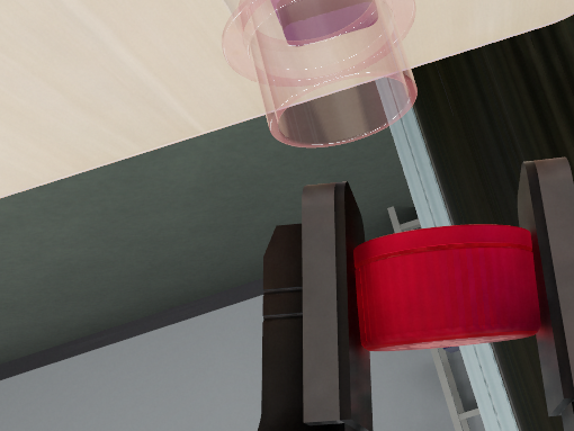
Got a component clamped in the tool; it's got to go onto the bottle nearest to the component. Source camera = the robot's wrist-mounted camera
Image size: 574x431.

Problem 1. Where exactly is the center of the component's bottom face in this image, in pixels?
(442, 244)

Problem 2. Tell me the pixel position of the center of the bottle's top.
(345, 113)

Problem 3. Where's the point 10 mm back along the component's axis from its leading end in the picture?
(448, 304)

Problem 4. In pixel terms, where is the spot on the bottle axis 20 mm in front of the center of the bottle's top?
(379, 226)

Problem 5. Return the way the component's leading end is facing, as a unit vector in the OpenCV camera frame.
[-0.09, -0.98, 0.20]

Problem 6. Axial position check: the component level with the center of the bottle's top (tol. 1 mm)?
no

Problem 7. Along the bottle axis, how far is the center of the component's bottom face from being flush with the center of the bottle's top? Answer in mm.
24 mm

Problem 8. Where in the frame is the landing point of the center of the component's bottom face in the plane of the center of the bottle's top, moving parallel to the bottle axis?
(400, 114)

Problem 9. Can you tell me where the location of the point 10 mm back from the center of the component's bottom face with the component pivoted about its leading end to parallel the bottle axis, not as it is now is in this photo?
(460, 302)

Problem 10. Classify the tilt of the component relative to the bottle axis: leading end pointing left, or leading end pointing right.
right

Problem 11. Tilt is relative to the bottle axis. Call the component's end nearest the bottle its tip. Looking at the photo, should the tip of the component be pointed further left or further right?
It should be pointed further left.

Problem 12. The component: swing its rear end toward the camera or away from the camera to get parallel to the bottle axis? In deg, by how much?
2.7° toward

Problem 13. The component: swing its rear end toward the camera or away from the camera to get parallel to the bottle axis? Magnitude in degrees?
2.7° toward

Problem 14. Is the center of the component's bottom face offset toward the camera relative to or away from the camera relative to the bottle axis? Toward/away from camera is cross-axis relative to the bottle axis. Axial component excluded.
away

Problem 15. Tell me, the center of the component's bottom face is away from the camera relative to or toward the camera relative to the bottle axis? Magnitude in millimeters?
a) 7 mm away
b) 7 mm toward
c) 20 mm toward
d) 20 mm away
a
